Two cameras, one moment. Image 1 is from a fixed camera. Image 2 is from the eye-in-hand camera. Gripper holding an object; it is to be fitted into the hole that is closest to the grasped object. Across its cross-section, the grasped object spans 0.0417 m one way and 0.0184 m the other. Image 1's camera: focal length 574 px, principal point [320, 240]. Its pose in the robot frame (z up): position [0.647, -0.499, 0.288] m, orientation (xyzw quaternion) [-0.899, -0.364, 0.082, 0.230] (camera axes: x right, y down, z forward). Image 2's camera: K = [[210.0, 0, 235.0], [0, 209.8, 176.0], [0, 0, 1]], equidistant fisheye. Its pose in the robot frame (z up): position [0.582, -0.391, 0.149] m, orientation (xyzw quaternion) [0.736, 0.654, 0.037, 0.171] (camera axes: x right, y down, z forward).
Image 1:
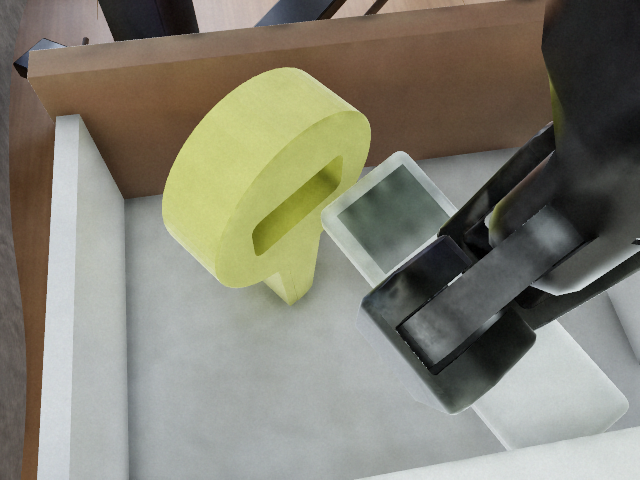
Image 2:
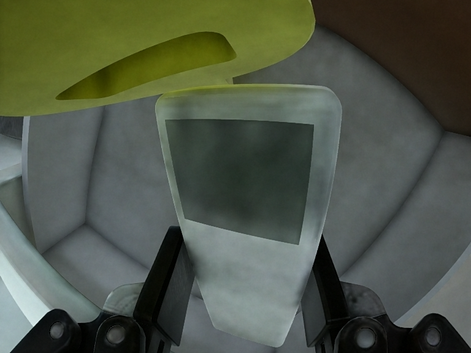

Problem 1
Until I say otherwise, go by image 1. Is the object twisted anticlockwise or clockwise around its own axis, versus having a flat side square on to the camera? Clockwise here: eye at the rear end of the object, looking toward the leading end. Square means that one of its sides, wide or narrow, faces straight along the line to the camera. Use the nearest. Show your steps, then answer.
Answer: Across its leading end, its midline runs from [318, 216] to [398, 154]
Square to the camera, that would run from [320, 218] to [398, 150]
So it's rolled about 12° clockwise
So: clockwise
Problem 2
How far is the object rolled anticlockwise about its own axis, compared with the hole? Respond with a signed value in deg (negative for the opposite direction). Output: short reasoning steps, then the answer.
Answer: Across its leading end, its midline runs from [318, 216] to [398, 154]
Matched to the hole, that would run from [319, 212] to [396, 159]
So it's rolled about 14° anticlockwise
So: +14
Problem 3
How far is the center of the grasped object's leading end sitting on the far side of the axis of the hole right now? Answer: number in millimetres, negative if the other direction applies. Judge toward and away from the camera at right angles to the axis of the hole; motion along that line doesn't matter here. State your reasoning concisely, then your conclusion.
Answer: Image 1: leading end at [358, 185], hole at [299, 205]
Image 2: leading end at [243, 85], hole at [137, 73]
Let g be the gap along the axis, d the offset away from image 1's camera, and s the offset downward in image 1
s ≈ -20.2 mm
In image 1 it looks 12.5 mm out along the axis: 0.93 g + 0.38 d + 0.02 s = 12.5
In image 2 it looks 22.0 mm across the axis (right is positive): 0.87 d - 0.5 s = 22.0
Solving: g = 8.3 mm, d = 13.7 mm
So: +13.7
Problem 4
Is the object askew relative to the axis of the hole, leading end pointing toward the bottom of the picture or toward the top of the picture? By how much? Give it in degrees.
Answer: 10° up
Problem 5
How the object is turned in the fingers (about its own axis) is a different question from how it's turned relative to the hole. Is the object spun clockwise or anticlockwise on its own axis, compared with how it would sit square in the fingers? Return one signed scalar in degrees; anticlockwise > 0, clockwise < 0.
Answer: +20
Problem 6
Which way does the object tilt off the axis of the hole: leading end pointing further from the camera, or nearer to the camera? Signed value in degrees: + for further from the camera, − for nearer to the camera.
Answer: -6
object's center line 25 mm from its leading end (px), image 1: [400, 233]
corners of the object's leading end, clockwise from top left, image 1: [317, 211], [400, 146], [396, 161], [319, 221]
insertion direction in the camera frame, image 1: [-0.72, -0.62, 0.31]
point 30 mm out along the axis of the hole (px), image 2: [159, 190]
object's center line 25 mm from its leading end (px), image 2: [247, 183]
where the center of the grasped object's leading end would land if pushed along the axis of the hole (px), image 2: [238, 50]
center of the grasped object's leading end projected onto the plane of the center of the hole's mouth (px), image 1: [343, 172]
